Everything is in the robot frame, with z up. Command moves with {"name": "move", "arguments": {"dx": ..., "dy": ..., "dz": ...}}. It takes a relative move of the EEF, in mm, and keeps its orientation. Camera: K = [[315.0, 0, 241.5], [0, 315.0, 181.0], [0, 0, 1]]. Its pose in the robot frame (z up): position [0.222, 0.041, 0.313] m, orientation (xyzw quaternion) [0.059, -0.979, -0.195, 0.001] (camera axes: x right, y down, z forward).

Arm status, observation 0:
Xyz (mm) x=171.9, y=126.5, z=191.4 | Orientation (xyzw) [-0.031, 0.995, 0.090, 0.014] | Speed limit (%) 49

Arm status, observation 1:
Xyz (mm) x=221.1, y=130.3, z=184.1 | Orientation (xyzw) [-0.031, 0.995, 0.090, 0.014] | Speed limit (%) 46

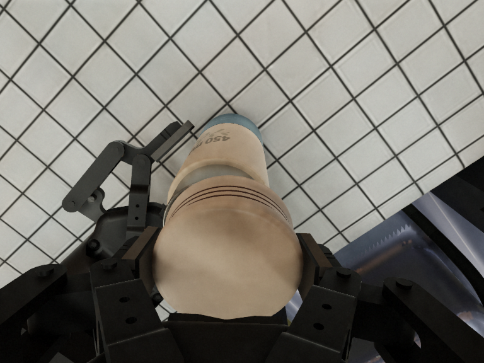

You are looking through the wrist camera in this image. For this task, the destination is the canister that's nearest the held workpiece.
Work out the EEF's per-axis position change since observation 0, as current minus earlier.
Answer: x=49.2, y=3.8, z=-7.3
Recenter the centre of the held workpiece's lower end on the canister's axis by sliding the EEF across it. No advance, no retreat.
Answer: {"name": "move", "arguments": {"dx": 7.7, "dy": 3.1, "dz": 0.0}}
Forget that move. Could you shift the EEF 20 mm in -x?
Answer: {"name": "move", "arguments": {"dx": -20.0, "dy": 0.0, "dz": 0.0}}
